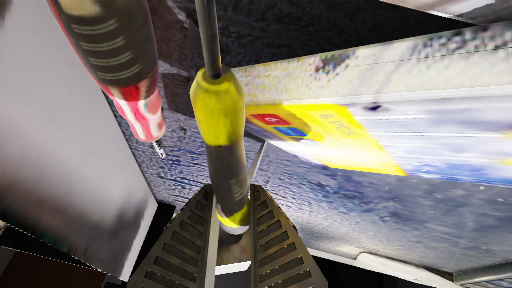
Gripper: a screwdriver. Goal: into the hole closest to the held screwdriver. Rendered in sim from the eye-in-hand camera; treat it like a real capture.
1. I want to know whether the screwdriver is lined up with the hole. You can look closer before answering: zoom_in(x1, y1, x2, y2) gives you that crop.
zoom_in(180, 150, 290, 260)
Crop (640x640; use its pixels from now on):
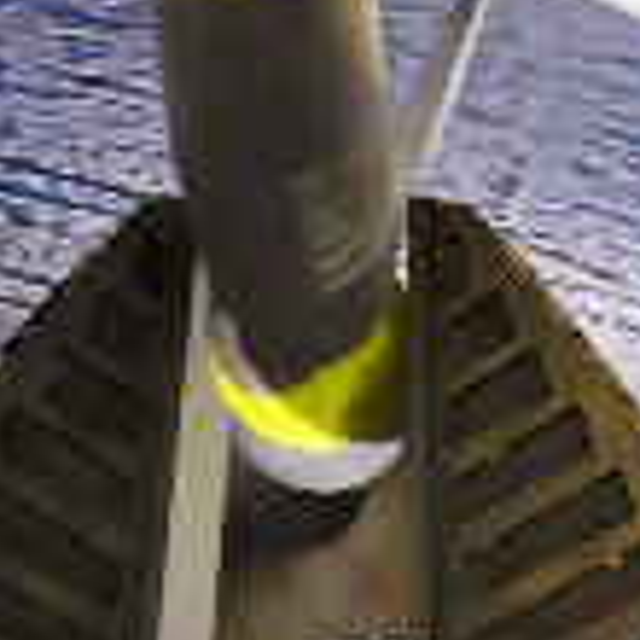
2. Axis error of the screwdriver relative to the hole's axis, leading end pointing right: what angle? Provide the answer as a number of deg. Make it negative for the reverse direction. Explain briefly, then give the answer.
Leading end at (320, 406)
50 mm back along its center line: (285, 141)
If it were straight, that would be at (366, 163)
The difference has a component of 81.2 px left
At about 17.92 px/mm, that's 81.2 / 17.92 = 4.5 mm
Its tail end leans asin(4.5 / 50) = 5° that way, so its leading end points right
Answer: 5
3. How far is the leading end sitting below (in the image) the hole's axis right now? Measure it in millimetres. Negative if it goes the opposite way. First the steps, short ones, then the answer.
Leading end at (320, 406), hole at (271, 454)
Gap along the axis ≈ 6.2 mm
Pushed straight in, it lands at (316, 427)
Its miss has a component of 29.0 px up in the image
Scale that way ≈ 12.06 px/mm
Offset = 29.0 / 12.06 = 2.4 mm
Answer: -2.4
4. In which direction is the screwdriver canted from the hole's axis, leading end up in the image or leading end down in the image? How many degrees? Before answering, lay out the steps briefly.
Leading end at (320, 406)
50 mm back along its center line: (285, 141)
If it were straight, that would be at (366, 163)
The difference has a component of 20.6 px up in the image
At about 16.52 px/mm, that's 20.6 / 16.52 = 1.2 mm
Its tail end leans asin(1.2 / 50) = 1° that way, so its leading end points down in the image
Answer: Down, 1 deg
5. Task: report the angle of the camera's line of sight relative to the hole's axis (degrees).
14 deg
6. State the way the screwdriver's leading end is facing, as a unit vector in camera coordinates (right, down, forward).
[-0.02, 0.52, 0.86]
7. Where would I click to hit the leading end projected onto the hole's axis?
(273, 435)
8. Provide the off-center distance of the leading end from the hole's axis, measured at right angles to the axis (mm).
4.4 mm
